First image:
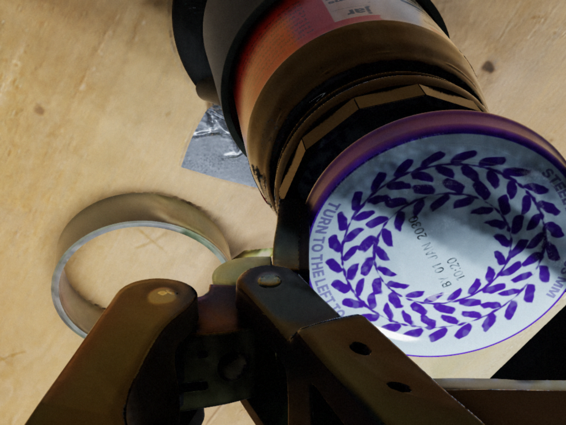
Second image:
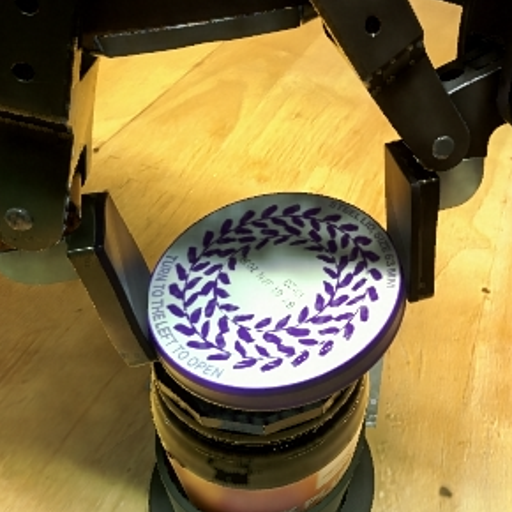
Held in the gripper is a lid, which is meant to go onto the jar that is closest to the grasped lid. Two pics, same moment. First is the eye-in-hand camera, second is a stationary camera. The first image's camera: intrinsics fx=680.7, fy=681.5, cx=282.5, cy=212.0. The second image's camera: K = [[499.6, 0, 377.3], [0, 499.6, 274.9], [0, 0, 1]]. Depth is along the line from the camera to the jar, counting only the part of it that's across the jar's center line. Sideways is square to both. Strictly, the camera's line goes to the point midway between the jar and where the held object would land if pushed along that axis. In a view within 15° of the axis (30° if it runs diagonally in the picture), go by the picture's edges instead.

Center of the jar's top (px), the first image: [399, 203]
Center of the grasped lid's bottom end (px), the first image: [437, 236]
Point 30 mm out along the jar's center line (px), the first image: [438, 281]
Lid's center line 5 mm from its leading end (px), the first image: [441, 249]
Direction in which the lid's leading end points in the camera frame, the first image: [0.01, -0.54, 0.84]
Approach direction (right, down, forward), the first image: [-0.15, -0.58, 0.80]
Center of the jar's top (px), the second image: [261, 323]
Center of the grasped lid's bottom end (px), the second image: [281, 294]
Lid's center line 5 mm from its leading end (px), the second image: [277, 282]
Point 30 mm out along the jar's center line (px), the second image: [257, 254]
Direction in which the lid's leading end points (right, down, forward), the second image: [0.02, 0.64, 0.77]
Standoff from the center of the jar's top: 13.9 mm
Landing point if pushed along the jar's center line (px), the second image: [281, 323]
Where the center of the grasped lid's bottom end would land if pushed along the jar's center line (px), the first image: [419, 203]
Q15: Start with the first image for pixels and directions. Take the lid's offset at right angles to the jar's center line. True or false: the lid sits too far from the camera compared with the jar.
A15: True
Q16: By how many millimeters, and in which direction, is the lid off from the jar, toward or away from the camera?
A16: 3.1 mm away from the camera
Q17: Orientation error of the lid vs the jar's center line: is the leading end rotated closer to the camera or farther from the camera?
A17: Farther
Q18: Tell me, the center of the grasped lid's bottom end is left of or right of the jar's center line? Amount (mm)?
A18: Right, 4.5 mm
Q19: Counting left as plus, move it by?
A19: 4.5 mm
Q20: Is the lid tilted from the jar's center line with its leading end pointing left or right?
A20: Right
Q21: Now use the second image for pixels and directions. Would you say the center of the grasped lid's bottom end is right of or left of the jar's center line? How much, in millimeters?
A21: Right, 5.4 mm
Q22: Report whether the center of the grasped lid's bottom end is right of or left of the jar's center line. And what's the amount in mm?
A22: Right, 5.4 mm
